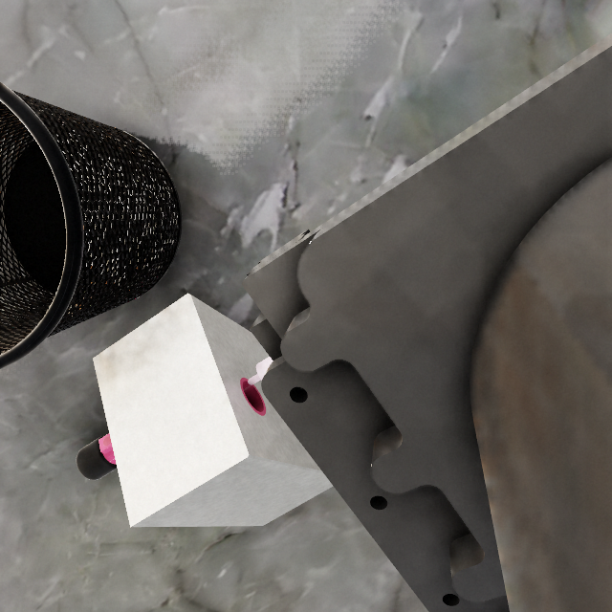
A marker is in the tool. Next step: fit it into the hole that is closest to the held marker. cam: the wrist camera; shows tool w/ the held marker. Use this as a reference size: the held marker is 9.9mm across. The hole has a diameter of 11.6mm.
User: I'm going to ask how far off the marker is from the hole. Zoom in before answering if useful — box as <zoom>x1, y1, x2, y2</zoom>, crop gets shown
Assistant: <zoom>190, 330, 300, 440</zoom>
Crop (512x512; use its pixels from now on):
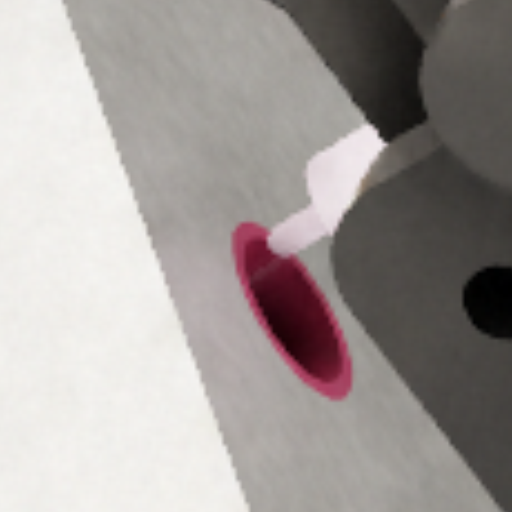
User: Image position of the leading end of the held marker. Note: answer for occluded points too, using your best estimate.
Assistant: [271, 247]
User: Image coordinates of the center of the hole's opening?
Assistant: [293, 309]
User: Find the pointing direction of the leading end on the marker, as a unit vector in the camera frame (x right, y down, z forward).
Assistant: [-0.82, 0.51, 0.27]
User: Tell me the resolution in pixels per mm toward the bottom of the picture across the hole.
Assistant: 14.2
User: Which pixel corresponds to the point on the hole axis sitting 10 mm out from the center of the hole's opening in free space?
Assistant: [409, 237]
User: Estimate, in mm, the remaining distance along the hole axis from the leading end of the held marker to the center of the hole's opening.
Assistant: 1.2 mm
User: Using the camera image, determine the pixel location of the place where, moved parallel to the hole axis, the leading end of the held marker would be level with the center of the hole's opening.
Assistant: [258, 256]
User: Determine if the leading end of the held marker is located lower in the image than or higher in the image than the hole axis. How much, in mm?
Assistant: higher, 4.5 mm
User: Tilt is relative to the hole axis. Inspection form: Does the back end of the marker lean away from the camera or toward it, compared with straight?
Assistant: The back end leans 5° toward the camera.
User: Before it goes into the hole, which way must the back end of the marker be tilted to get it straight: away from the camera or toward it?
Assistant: The back end must be tilted 5° away from the camera.
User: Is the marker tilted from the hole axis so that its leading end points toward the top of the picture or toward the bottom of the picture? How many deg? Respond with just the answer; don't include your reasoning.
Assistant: up, 1°
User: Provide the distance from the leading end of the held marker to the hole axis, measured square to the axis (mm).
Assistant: 4.5 mm
